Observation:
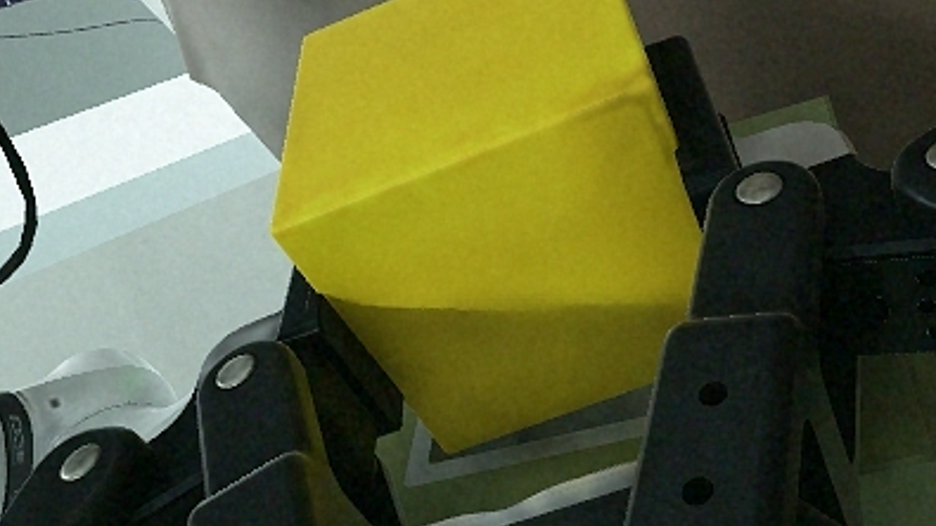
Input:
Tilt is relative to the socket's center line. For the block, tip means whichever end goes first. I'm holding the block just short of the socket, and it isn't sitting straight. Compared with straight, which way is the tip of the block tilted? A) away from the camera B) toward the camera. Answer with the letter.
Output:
A

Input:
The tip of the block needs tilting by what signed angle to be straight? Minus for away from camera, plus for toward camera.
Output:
+5°

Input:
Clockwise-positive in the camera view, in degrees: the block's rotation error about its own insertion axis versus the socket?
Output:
-9°

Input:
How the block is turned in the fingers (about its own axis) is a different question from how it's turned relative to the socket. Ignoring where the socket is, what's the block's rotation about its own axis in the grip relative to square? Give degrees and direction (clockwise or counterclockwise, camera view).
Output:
2° counterclockwise

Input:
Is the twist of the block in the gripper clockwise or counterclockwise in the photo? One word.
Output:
counterclockwise
